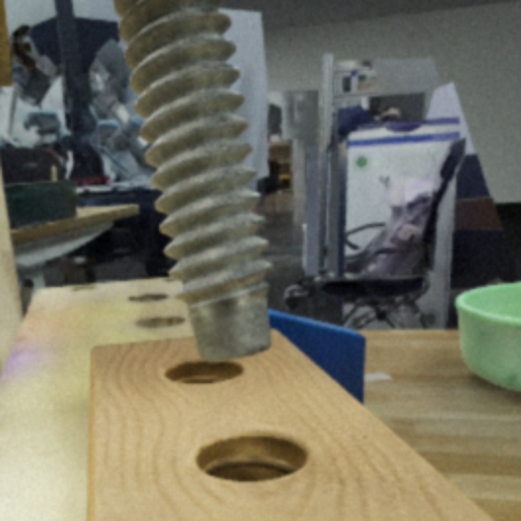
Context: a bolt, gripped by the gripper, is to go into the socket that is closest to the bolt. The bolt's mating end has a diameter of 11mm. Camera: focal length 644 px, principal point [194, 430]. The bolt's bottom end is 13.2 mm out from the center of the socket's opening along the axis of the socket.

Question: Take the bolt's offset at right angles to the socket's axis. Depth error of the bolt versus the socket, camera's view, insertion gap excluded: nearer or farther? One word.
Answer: nearer

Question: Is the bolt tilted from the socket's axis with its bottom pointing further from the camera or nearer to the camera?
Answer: Nearer

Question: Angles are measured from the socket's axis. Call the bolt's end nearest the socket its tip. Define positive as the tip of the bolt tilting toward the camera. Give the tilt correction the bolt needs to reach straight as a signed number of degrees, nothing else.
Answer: -8

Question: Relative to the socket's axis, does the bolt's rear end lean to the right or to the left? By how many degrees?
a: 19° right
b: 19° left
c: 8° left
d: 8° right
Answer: c

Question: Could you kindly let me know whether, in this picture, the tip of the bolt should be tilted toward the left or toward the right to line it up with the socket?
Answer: The tip should be tilted toward the left.
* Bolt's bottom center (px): [236, 355]
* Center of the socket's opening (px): [250, 455]
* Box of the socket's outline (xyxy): [196, 434, 306, 480]
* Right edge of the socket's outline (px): [306, 453]
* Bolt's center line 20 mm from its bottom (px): [202, 171]
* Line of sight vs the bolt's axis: 82°
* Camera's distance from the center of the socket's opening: 8.0 cm
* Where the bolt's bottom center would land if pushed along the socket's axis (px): [240, 460]
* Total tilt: 12°
